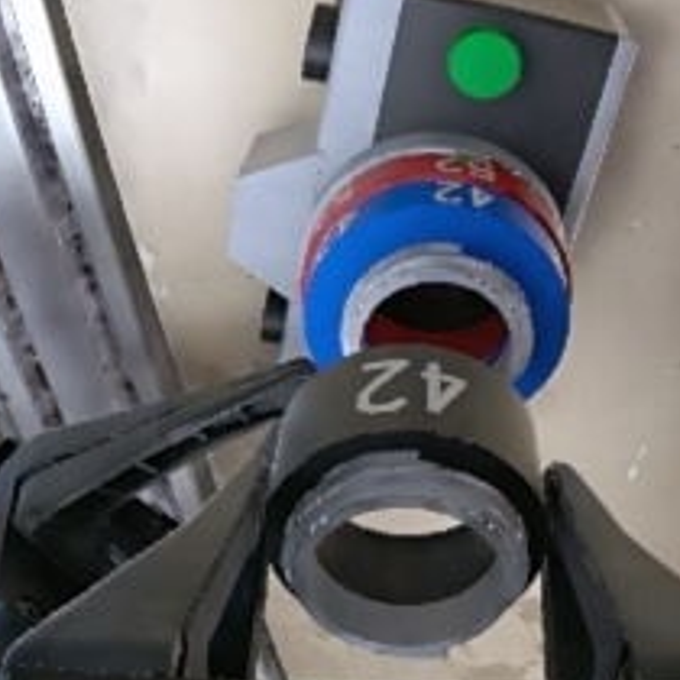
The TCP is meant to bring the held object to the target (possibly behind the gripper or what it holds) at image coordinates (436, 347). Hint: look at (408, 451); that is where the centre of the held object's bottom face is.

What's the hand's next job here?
Move the held object 4.9 mm right and 3.1 mm toward the camera. Then push it straight on.
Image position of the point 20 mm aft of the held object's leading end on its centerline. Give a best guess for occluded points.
(406, 521)
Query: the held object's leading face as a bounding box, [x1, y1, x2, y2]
[279, 342, 537, 545]
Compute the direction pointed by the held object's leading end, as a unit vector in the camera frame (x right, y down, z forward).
[0.01, -0.65, 0.76]
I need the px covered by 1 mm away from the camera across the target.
3.9
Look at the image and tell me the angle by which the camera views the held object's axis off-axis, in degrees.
38
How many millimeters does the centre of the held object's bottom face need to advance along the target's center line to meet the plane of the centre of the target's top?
32.2 mm
